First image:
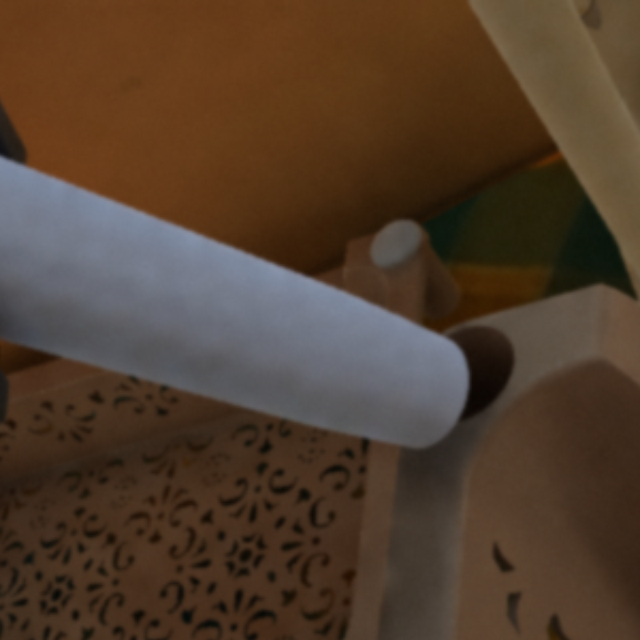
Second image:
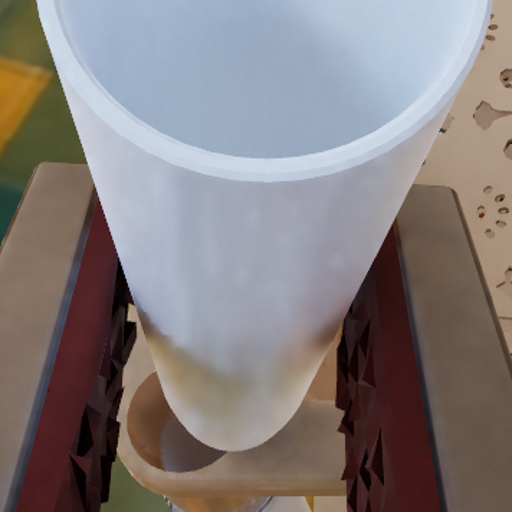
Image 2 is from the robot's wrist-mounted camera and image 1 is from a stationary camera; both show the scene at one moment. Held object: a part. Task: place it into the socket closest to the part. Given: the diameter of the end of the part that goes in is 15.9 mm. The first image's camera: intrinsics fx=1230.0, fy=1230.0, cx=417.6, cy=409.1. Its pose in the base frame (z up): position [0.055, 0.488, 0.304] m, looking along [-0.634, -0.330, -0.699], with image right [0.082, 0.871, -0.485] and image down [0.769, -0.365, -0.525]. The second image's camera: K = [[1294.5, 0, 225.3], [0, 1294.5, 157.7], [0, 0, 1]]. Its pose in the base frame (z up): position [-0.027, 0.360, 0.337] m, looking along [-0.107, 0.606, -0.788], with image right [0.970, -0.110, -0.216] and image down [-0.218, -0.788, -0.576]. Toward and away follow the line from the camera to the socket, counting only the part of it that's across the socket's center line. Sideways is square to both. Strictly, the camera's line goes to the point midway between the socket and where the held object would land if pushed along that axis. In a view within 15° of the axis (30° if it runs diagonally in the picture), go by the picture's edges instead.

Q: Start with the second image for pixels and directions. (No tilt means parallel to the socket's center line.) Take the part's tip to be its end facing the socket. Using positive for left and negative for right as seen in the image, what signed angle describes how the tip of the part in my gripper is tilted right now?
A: 3°
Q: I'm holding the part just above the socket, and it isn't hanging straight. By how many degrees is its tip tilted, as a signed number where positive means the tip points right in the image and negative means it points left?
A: -3°
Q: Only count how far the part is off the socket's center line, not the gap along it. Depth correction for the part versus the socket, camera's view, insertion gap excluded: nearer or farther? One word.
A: farther
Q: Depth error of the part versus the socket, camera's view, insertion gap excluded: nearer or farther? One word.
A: nearer
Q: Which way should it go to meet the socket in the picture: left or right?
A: Left
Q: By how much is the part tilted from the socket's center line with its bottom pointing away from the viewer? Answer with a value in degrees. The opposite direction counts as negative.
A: +22
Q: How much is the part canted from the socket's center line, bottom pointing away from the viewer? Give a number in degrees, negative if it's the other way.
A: +22
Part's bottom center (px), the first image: [429, 393]
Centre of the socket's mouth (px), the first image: [462, 374]
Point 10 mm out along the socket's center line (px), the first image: [427, 333]
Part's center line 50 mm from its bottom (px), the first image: [90, 279]
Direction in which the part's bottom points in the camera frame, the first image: [0.72, 0.23, 0.65]
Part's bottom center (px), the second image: [232, 390]
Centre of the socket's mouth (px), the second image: [186, 414]
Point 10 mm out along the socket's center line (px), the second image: [167, 381]
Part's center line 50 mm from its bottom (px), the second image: [238, 313]
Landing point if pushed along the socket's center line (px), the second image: [244, 415]
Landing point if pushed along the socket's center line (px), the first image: [455, 422]
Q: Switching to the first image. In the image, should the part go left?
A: No
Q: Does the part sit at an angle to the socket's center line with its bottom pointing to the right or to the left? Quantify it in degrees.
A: Right, 22 degrees
